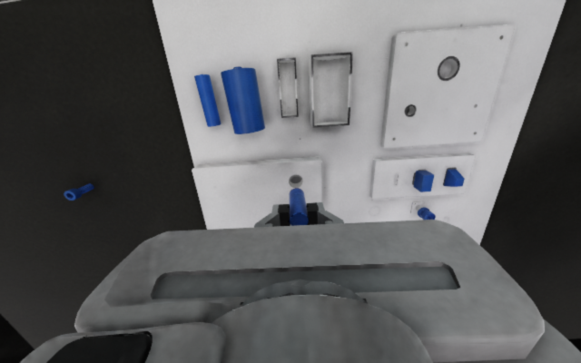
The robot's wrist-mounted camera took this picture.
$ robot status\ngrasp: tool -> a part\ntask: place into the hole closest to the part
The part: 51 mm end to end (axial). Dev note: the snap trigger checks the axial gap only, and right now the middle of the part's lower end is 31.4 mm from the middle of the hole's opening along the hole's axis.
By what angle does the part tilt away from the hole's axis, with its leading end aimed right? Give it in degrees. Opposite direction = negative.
0
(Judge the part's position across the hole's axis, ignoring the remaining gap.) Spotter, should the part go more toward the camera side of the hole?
Yes
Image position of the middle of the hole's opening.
(295, 181)
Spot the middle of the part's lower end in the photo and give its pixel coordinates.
(296, 194)
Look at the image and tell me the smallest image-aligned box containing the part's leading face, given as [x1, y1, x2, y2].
[289, 187, 304, 201]
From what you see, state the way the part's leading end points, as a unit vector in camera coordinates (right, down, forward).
[-0.01, -0.37, 0.93]
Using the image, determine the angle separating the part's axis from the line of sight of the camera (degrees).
26°
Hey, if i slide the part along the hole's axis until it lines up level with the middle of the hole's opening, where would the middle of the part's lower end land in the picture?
(295, 183)
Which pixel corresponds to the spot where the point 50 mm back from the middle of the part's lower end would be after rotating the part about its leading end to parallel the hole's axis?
(298, 221)
